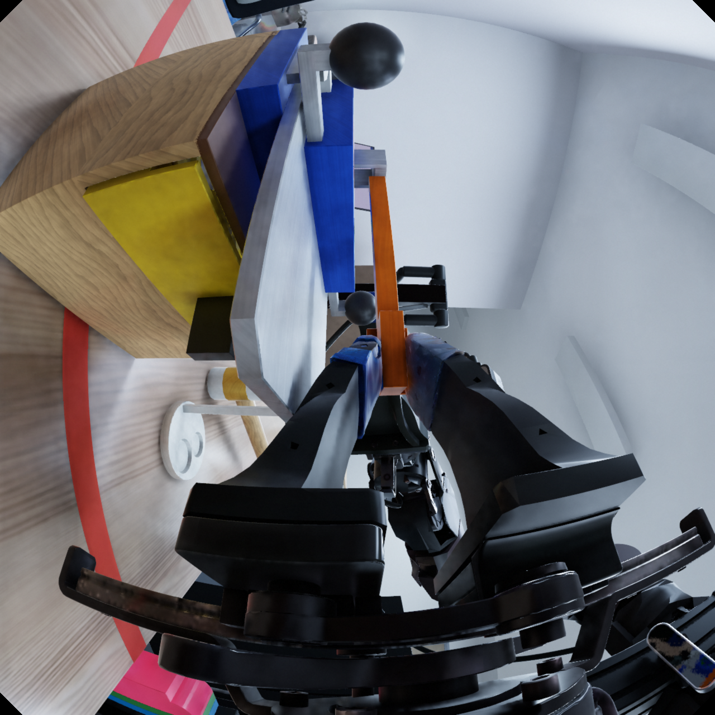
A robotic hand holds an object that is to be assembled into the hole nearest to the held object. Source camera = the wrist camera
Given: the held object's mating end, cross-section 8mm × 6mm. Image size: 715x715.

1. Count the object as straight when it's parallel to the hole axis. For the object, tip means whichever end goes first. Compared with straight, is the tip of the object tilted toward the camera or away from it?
The tip is tilted 8.1° toward the camera.

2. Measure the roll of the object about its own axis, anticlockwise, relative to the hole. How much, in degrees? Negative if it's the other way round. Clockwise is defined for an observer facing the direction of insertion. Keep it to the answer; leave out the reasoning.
0.5

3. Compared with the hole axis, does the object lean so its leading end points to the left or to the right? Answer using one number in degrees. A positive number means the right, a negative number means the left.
-0.7

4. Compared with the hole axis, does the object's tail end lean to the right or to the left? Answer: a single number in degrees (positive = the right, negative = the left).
0.7

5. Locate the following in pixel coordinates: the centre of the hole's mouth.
(361, 176)

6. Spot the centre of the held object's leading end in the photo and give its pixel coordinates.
(376, 179)

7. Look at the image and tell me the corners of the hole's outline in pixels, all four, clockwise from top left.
(350, 168), (373, 168), (373, 183), (350, 183)

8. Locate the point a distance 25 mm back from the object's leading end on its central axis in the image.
(379, 218)

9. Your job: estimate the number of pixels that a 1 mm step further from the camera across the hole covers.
1.5

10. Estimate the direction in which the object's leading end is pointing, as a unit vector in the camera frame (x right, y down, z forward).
[-0.03, -0.97, 0.23]

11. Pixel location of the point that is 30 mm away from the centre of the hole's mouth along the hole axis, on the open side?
(362, 217)

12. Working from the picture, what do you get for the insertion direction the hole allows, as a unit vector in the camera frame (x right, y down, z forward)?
[-0.01, -0.93, 0.37]

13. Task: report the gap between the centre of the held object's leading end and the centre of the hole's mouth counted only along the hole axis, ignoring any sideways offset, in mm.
3.4

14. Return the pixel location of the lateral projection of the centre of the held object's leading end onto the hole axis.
(362, 180)

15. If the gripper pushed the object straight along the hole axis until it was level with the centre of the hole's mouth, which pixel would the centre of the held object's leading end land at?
(376, 174)
